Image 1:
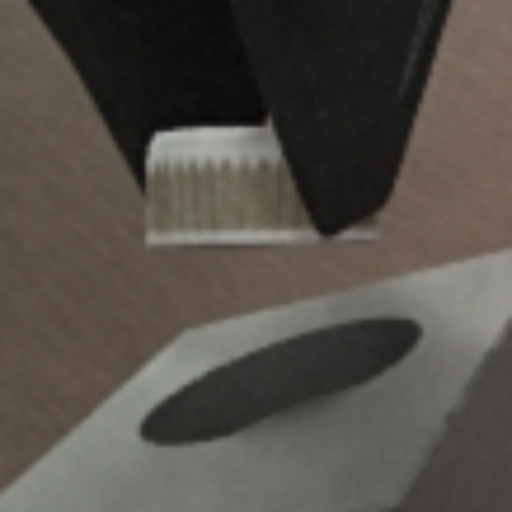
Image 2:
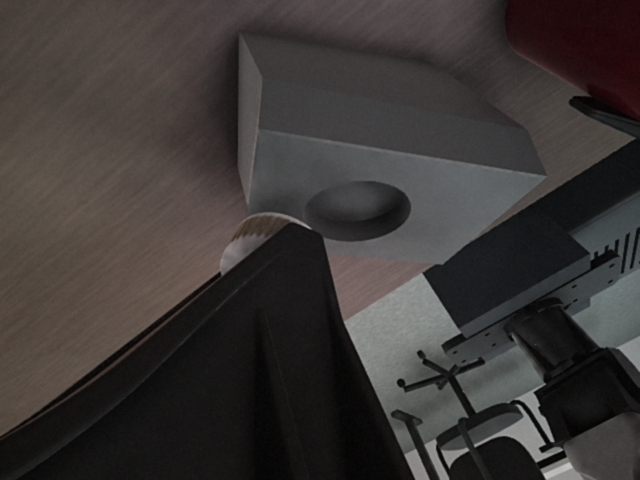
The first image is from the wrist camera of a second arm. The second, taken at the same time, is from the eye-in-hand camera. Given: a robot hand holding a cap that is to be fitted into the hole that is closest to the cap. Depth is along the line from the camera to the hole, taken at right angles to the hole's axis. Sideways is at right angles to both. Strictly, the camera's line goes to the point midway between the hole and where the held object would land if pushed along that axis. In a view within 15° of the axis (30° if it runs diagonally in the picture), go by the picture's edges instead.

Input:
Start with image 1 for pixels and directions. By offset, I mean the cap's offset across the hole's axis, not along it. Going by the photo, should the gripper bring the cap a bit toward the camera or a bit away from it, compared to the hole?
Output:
A bit toward the camera, 24.8 mm.
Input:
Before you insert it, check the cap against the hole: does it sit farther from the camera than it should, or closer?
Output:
Farther
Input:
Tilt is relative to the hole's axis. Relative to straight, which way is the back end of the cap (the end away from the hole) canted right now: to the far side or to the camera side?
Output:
Far side
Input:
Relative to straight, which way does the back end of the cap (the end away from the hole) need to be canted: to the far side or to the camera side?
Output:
Camera side
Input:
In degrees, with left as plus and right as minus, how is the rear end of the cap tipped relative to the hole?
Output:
-19°
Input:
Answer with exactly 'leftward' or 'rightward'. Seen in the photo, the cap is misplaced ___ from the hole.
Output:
rightward
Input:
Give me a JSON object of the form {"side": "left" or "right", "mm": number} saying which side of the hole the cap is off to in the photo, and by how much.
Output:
{"side": "right", "mm": 3.9}
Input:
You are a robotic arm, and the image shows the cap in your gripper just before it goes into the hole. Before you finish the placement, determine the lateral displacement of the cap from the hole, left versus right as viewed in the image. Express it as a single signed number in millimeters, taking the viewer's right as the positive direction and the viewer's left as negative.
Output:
+3.9 mm
